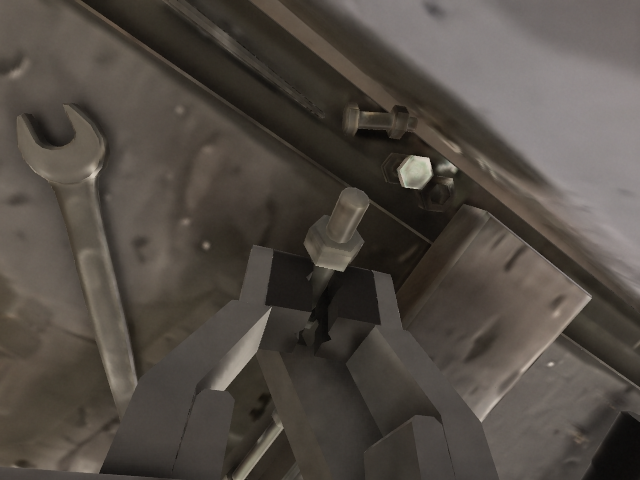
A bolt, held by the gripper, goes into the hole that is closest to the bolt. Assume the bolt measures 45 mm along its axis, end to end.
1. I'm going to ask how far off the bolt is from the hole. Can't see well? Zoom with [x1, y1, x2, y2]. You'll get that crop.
[220, 160, 410, 350]
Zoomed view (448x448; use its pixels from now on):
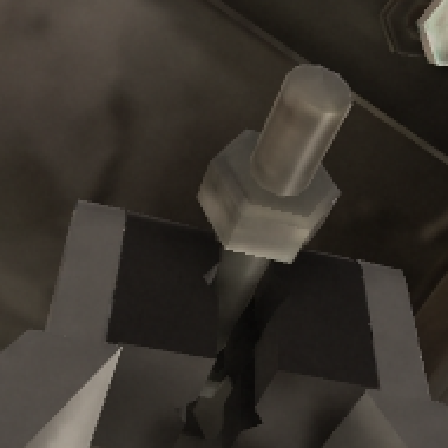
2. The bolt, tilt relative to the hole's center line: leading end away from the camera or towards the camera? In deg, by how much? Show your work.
If it were straight, the bolt would be seen about 35° from end-on
It's seen about 32° from end-on
Its tail end leans 35 - 32 = 3° towards the camera, so its leading end points away from the camera
Final answer: away, 3°
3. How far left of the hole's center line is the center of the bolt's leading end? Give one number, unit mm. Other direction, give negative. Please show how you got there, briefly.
Leading end at (188, 355), hole at (191, 394)
Gap along the axis ≈ 7.1 mm
Pushed straight in, it lands at (175, 385)
Its miss has a component of 18.0 px left
Scale that way ≈ 7.8 px/mm
Offset = 18.0 / 7.8 = 2.3 mm
Final answer: 2.3
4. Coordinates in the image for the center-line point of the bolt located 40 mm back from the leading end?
(303, 124)
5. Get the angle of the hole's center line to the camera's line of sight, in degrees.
33°
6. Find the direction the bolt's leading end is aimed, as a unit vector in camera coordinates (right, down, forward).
[-0.29, 0.65, 0.71]
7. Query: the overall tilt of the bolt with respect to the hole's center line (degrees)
3°
